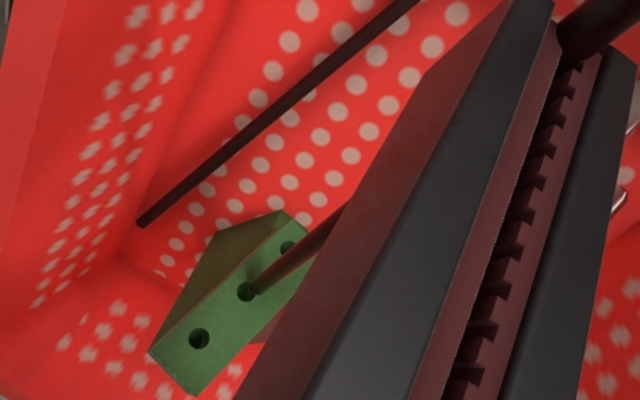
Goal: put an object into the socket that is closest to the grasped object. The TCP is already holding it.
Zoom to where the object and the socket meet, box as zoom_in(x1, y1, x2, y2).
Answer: zoom_in(210, 230, 310, 330)
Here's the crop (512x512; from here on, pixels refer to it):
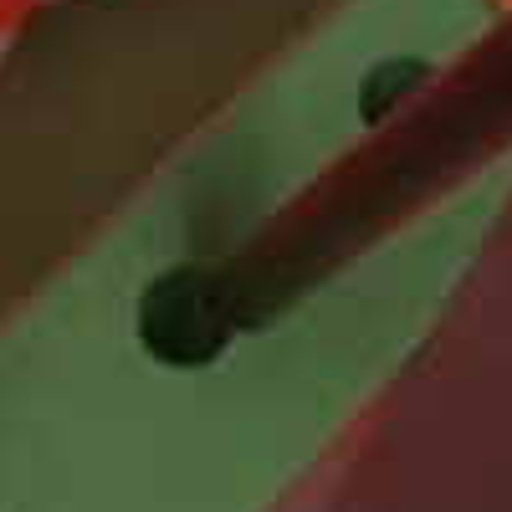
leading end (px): (243, 292)
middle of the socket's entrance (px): (186, 316)
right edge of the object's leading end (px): (285, 295)
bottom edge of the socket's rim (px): (184, 367)
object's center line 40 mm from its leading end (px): (472, 113)
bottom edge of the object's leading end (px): (242, 335)
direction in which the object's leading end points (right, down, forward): [-0.38, 0.36, 0.85]
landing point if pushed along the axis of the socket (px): (232, 298)
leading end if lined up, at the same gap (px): (196, 310)

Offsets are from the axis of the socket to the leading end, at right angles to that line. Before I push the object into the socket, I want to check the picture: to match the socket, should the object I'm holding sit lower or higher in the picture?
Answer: lower

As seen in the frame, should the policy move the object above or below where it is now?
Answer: Below

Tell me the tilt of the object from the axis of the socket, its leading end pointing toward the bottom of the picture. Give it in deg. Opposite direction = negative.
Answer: 6

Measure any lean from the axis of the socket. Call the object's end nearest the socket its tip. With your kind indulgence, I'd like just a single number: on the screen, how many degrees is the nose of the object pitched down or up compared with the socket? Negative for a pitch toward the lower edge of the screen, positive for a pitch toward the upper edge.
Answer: -6°

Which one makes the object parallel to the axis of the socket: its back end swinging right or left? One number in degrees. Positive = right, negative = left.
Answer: -2
